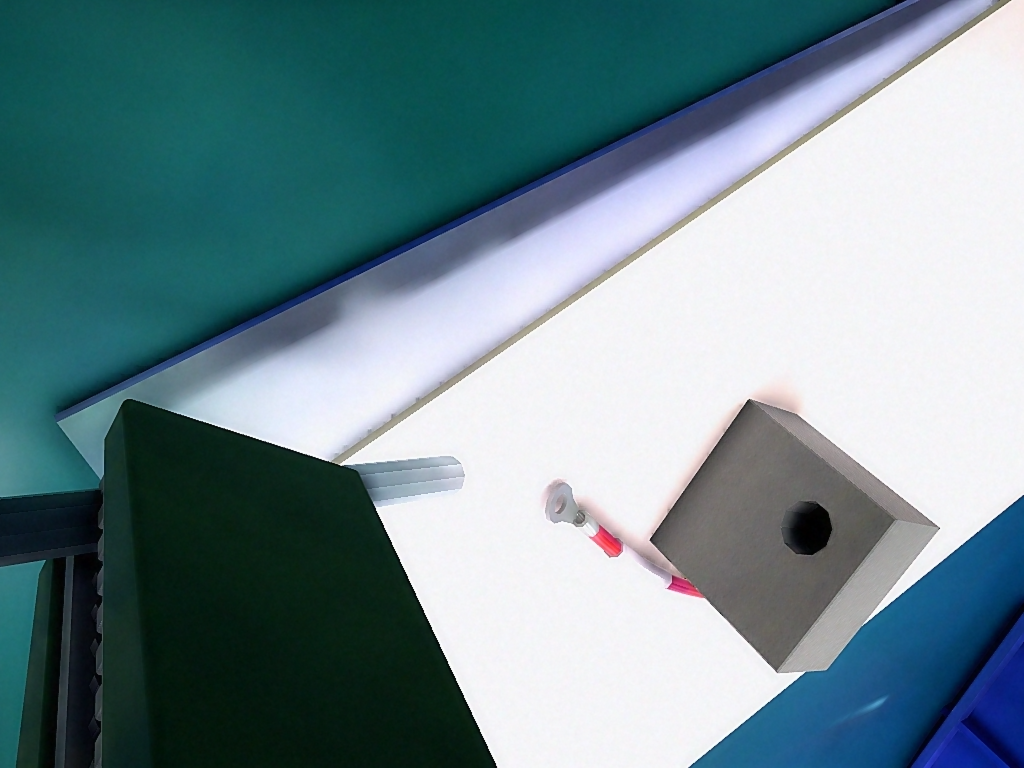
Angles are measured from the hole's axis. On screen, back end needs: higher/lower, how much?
Higher, 9°

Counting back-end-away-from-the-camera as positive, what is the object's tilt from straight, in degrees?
-14 degrees
